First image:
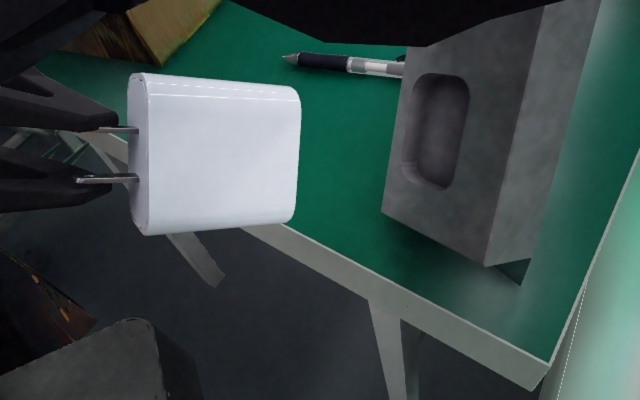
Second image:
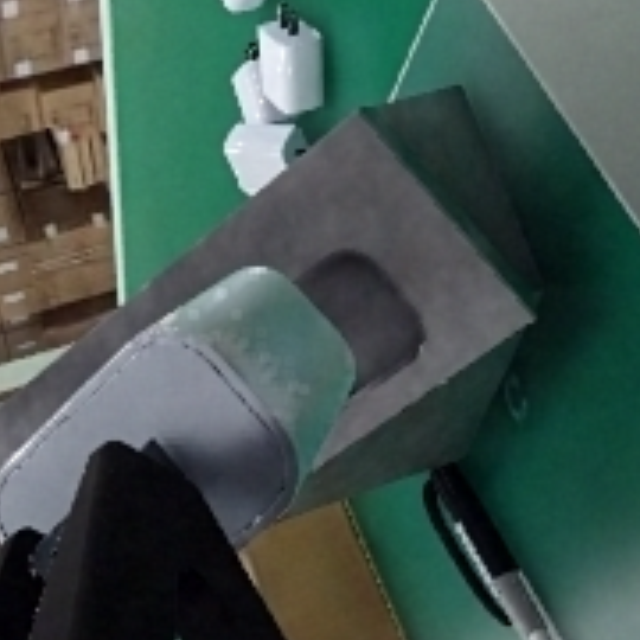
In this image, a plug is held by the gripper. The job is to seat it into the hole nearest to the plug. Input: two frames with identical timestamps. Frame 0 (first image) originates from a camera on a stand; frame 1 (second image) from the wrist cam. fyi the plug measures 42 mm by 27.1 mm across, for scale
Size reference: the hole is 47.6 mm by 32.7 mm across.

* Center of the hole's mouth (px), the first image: (431,132)
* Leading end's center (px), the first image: (279,154)
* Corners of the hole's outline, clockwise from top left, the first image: (415,71), (474,77), (449,197), (397,176)
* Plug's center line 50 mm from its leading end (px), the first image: (106,154)
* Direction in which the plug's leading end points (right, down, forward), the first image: [0.84, -0.06, 0.54]
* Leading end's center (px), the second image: (230,387)
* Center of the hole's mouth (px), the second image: (322,342)
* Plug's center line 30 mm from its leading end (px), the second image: (167,453)
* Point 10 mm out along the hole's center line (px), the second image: (314,353)
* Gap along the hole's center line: 77 mm
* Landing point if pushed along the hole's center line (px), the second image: (313,291)
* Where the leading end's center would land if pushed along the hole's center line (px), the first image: (448,153)

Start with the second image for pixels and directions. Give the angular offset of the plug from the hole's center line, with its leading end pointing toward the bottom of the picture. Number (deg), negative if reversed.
0.4

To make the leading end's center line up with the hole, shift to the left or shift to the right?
Right

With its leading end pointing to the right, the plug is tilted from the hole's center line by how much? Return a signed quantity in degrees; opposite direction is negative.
0.8

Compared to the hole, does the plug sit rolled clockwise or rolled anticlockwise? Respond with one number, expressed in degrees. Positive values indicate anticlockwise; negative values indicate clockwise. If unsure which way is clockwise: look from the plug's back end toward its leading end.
4.7

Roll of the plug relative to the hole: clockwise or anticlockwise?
Anticlockwise

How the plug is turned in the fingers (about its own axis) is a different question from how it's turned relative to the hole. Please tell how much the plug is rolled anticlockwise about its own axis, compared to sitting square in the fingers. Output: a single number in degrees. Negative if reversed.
6.0

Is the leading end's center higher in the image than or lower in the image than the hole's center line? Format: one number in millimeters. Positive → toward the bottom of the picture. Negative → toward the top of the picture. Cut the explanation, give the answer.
-13

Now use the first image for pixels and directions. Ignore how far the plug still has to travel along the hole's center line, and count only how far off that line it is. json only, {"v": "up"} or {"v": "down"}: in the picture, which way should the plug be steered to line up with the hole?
{"v": "up"}

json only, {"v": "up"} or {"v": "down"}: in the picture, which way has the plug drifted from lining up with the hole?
{"v": "down"}

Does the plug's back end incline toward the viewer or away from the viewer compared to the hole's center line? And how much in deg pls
Toward, 0.9°
